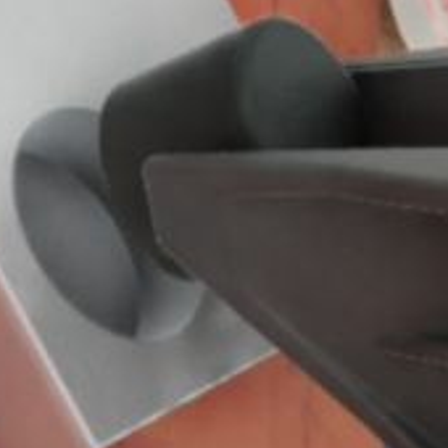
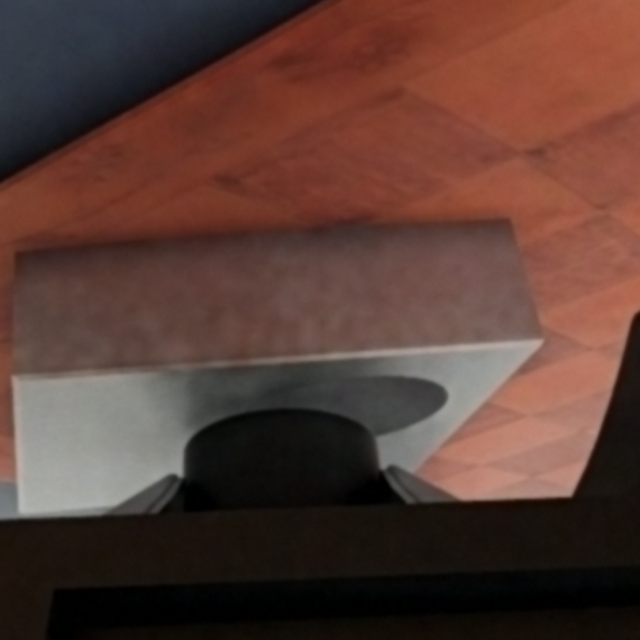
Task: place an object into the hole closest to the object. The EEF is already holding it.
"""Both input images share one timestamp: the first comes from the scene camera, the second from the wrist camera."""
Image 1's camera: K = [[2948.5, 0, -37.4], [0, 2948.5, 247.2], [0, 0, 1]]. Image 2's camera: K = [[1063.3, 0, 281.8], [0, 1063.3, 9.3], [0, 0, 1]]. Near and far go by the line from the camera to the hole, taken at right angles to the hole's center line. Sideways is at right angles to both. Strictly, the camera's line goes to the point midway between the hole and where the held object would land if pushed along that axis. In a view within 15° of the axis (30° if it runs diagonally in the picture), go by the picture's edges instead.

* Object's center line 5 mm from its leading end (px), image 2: [282, 484]
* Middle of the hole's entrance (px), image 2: [339, 414]
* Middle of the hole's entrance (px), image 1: [111, 222]
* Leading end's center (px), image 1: [166, 180]
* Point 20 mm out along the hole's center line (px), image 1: [215, 157]
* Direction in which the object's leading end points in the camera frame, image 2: [-0.04, -0.70, 0.71]
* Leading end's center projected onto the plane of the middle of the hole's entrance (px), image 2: [277, 422]
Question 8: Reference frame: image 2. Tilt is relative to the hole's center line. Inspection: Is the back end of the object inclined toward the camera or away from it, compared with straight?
The back end is inclined 9° toward the camera.
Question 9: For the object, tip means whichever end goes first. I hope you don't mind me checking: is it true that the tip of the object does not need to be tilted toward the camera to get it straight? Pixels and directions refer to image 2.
No
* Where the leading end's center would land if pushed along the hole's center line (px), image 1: [146, 193]
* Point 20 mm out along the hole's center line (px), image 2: [362, 560]
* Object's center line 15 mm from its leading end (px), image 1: [257, 142]
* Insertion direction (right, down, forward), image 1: [-0.62, 0.40, 0.67]
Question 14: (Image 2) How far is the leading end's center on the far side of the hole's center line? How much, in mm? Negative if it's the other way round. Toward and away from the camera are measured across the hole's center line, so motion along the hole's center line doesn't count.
-1
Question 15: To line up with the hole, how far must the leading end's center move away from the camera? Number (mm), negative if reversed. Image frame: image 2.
+1
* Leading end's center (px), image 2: [280, 450]
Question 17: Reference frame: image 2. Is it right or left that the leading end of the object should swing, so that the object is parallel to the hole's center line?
Left
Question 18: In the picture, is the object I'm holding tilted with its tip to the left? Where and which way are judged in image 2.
No
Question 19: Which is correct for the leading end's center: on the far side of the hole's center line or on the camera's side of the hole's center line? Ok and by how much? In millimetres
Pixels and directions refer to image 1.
9 mm to the far side
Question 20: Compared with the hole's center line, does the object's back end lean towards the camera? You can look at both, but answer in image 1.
No
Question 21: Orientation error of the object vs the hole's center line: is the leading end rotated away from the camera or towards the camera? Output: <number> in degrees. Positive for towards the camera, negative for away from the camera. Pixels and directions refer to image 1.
+6
